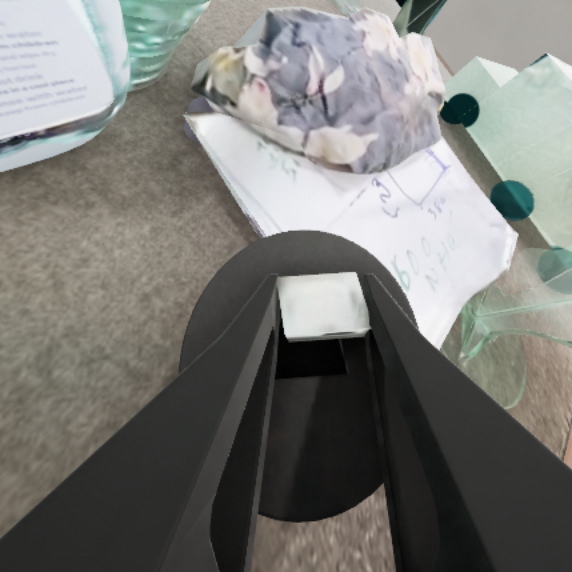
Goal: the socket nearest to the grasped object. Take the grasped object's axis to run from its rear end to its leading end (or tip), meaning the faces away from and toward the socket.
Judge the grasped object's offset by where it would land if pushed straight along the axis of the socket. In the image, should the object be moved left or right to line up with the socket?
Left
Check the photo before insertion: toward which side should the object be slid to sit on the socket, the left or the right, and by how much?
The left, 7 mm
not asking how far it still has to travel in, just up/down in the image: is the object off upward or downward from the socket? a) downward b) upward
b
